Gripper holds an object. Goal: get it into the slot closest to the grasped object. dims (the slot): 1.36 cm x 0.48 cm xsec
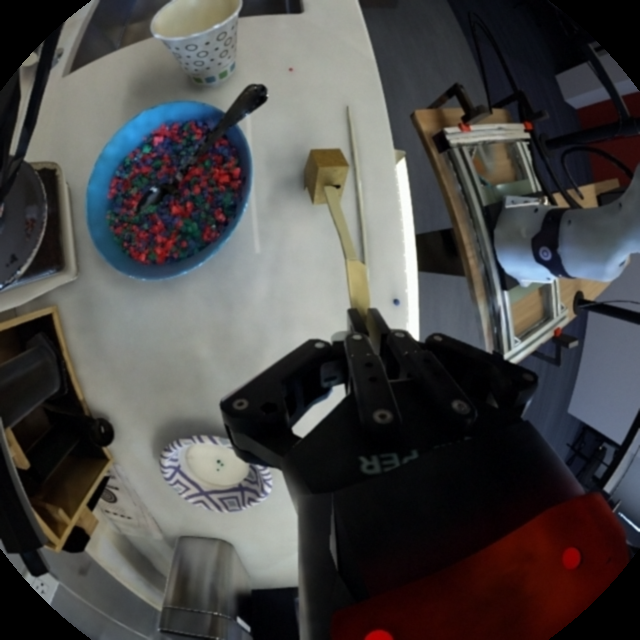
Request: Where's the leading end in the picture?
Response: (328, 186)
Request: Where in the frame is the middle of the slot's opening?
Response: (333, 187)
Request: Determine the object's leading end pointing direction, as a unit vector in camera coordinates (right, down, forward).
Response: [-0.13, -0.92, 0.37]
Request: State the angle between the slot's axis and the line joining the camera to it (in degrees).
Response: 46
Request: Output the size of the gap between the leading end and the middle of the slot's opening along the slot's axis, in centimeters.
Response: 0.21
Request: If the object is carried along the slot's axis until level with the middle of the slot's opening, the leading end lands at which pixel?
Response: (328, 184)
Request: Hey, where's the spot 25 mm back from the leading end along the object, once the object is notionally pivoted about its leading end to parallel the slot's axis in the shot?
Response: (336, 205)
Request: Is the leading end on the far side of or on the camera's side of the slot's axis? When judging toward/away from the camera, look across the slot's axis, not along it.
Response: Camera's side
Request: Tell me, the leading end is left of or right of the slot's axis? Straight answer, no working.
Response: Left
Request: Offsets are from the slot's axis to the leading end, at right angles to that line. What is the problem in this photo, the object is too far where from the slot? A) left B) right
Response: A
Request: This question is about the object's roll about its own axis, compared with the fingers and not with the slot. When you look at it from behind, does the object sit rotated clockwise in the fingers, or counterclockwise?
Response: clockwise
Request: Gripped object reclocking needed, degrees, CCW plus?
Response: +10°
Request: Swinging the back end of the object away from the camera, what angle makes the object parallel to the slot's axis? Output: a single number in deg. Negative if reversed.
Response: 5
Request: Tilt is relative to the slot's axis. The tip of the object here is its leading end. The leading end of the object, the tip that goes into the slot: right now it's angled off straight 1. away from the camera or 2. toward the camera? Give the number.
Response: 1
